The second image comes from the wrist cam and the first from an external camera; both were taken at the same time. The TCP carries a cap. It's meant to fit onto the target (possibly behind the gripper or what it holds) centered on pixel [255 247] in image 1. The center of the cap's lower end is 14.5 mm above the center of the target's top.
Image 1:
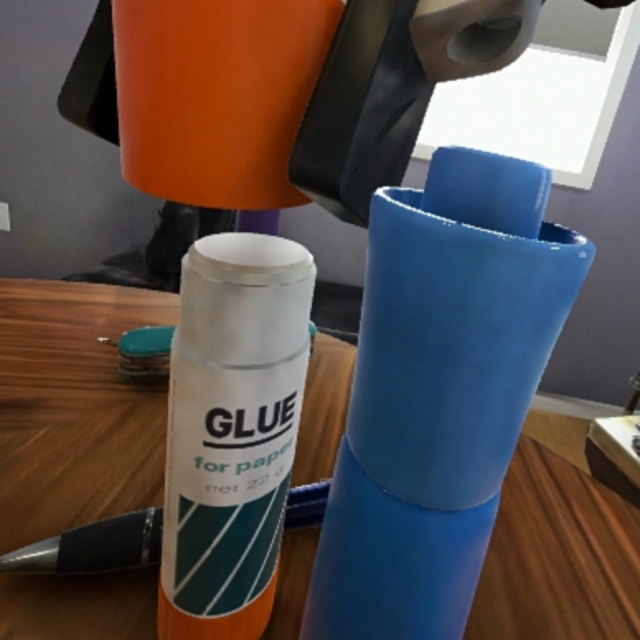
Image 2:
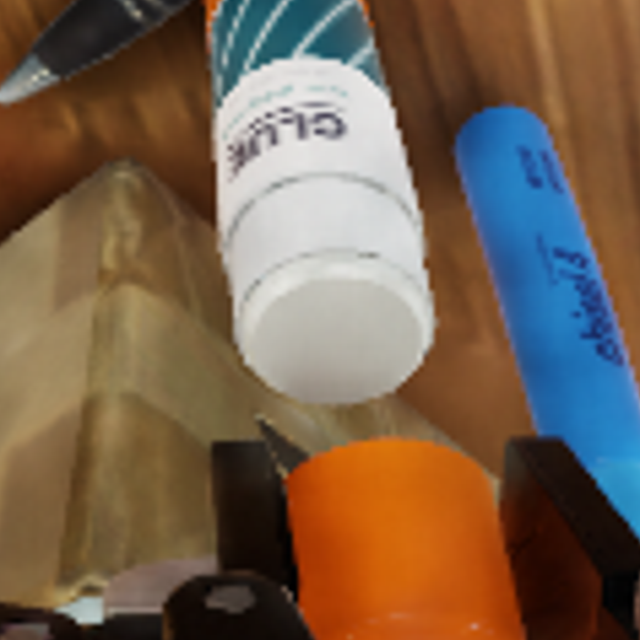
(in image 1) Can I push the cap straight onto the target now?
No. Swing the cap's rear end 2.5° right and 6.1° to the far side, pivoting on its leading end. Shift the cap 4 mm right and 14 mm to the far side. Then guide it straight on.
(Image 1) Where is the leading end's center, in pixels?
[232, 179]
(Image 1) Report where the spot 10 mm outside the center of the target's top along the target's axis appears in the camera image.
[259, 195]
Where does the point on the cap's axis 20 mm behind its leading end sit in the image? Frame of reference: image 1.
[236, 27]
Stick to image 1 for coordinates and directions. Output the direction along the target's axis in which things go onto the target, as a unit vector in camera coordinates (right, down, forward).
[-0.17, 0.95, 0.26]
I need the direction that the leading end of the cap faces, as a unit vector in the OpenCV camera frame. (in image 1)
[-0.16, 0.91, 0.37]
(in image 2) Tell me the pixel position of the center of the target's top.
[339, 343]
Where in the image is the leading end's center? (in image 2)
[379, 508]
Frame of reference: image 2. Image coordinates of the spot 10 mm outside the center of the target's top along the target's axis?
[346, 398]
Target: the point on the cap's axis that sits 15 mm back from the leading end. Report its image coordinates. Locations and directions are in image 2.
[394, 611]
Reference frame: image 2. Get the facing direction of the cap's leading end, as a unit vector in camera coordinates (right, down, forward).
[-0.01, -0.75, 0.66]
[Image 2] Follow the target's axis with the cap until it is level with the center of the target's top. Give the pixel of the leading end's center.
[368, 426]
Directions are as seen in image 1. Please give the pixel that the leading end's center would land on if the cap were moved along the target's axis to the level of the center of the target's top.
[225, 272]
